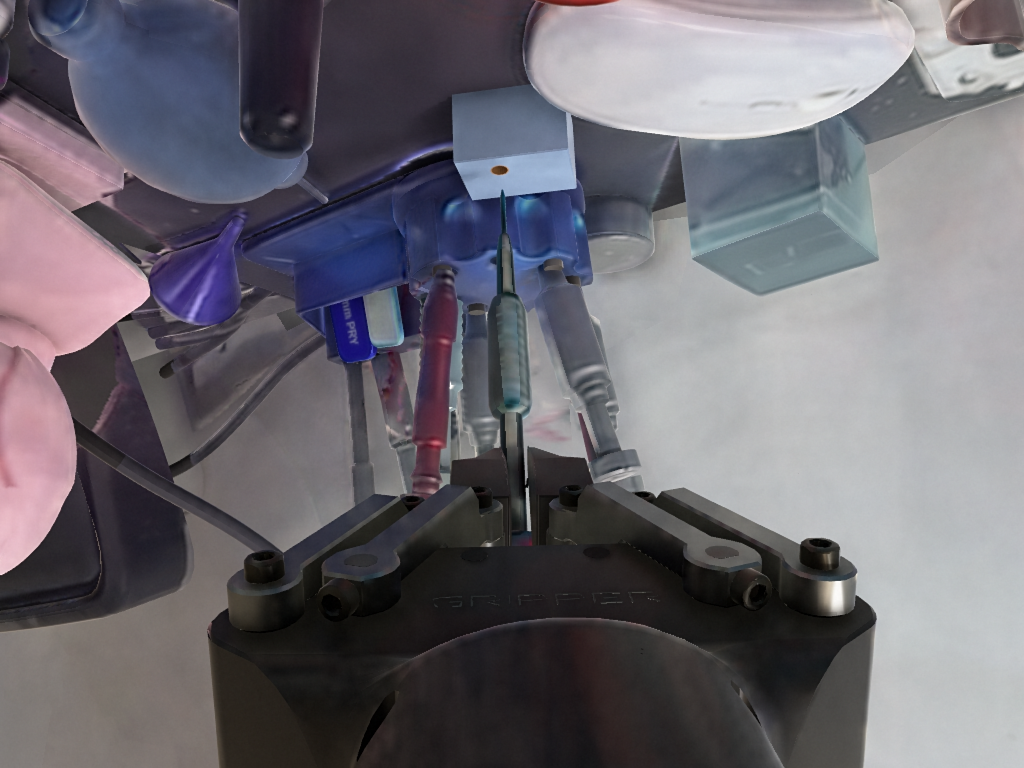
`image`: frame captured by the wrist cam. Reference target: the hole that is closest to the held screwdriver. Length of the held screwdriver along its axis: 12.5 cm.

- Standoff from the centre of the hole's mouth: 9 mm
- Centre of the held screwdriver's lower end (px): [502, 190]
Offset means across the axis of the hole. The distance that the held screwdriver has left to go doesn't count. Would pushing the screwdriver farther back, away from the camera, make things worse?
No
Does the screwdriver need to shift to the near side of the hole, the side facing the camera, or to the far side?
far
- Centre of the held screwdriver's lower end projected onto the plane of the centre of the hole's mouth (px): [501, 164]
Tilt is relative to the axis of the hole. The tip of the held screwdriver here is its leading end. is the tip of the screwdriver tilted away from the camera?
yes
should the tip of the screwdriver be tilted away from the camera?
no
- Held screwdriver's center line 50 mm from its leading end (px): [508, 323]
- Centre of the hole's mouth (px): [499, 170]
